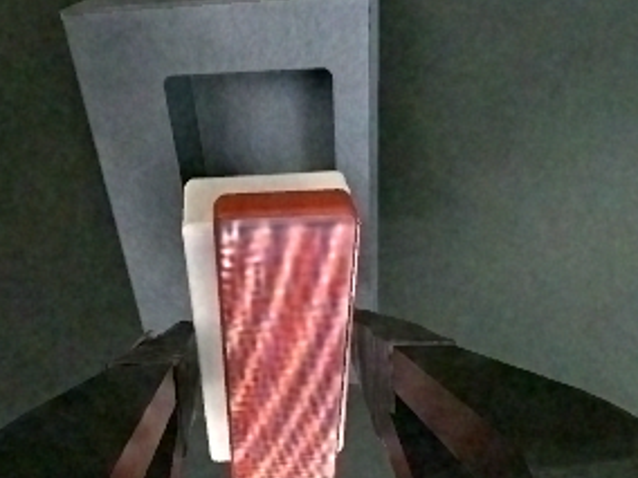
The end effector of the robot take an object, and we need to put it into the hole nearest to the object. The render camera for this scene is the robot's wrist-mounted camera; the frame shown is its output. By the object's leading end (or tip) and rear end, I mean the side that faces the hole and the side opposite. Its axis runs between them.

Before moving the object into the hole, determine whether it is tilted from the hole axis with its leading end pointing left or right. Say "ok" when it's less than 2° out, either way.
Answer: Left
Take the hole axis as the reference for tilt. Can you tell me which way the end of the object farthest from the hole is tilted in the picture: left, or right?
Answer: Right
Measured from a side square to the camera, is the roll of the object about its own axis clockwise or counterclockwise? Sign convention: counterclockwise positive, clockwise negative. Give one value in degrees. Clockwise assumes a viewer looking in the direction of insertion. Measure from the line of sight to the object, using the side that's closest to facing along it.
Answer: -4.3
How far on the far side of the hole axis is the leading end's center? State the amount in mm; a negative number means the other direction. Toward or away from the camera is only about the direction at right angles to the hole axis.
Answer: +14.2
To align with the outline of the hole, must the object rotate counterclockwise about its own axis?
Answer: Yes
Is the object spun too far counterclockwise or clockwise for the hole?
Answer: Clockwise
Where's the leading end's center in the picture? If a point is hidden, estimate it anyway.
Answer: [268, 302]
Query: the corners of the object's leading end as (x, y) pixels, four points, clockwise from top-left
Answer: [184, 176], [343, 167], [331, 396], [210, 404]
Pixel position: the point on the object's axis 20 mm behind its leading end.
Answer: [275, 356]
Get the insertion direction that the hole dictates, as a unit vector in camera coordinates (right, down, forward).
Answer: [0.20, -0.58, 0.79]
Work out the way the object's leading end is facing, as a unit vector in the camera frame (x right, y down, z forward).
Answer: [-0.07, -0.63, 0.77]
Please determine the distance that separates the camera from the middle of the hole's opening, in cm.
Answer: 15.7 cm
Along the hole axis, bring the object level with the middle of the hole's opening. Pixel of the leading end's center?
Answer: [274, 284]
